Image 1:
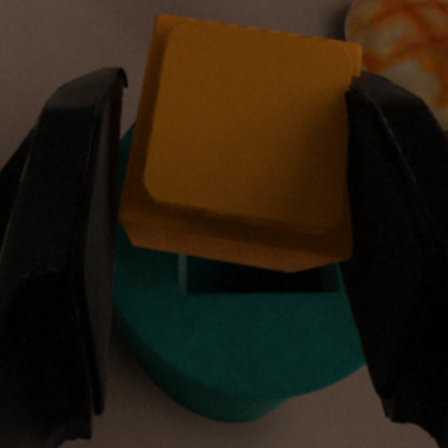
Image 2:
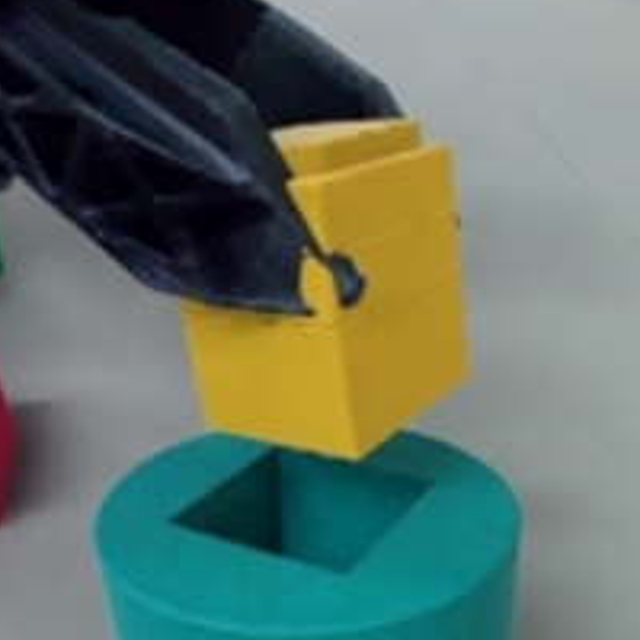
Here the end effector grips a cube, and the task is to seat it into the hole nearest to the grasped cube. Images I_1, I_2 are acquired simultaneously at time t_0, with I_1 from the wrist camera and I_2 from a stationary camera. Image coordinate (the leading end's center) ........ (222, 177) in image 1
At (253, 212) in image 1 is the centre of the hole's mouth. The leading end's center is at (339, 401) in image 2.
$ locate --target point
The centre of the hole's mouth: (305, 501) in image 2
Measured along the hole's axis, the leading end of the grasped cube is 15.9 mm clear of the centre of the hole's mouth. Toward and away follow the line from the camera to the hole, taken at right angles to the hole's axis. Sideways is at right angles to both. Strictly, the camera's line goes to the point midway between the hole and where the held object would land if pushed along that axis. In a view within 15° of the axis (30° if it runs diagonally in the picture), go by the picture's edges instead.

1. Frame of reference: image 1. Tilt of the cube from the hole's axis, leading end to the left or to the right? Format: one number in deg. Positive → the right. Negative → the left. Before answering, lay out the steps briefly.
Leading end at (222, 177)
30 mm back along its center line: (240, 140)
If it were straight, that would be at (220, 119)
The difference has a component of 19.0 px to the right
At about 6.39 px/mm, that's 19.0 / 6.39 = 3.0 mm
Its rear end leans asin(3.0 / 30) = 6° that way, so its leading end points to the left
So: -6
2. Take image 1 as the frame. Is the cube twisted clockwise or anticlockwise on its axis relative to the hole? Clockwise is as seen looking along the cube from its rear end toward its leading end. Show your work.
Across its leading end, its midline runs from (145, 164) to (301, 190)
Matched to the hole, that would run from (144, 177) to (301, 177)
So it's rolled about 9° clockwise
So: Clockwise
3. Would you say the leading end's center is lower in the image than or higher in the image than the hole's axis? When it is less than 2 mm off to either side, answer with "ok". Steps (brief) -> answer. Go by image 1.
Leading end at (222, 177), hole at (253, 212)
Gap along the axis ≈ 15.9 mm
Pushed straight in, it lands at (224, 199)
Its miss has a component of 14.5 px toward the top of the picture
Scale that way ≈ 4.47 px/mm
Offset = 14.5 / 4.47 = 3.2 mm
So: Higher
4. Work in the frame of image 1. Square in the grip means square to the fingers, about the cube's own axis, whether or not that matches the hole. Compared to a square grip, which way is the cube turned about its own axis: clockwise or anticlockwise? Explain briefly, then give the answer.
Across its leading end, its midline runs from (145, 164) to (301, 190)
Square in the fingers, that would run from (144, 177) to (301, 177)
So it's rolled about 9° clockwise
So: Clockwise
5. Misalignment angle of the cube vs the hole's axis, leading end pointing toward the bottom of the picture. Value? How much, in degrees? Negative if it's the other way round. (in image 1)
-7
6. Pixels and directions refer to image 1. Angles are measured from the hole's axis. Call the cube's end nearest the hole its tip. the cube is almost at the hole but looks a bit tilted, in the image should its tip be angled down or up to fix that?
its tip should be angled down.
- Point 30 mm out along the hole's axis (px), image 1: (258, 169)
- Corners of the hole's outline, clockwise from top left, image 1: (178, 143), (321, 139), (340, 292), (178, 293)
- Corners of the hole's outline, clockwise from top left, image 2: (165, 522), (276, 445), (436, 481), (346, 575)
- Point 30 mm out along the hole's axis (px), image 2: (300, 323)
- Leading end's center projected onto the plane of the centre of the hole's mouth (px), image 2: (340, 489)
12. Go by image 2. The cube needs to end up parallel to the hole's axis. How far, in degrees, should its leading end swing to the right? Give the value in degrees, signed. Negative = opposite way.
-9
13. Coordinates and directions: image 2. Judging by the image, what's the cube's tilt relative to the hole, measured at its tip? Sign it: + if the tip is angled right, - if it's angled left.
9°
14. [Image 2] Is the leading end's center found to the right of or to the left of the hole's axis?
Right
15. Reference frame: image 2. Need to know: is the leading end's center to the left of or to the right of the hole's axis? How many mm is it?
6.1 mm right
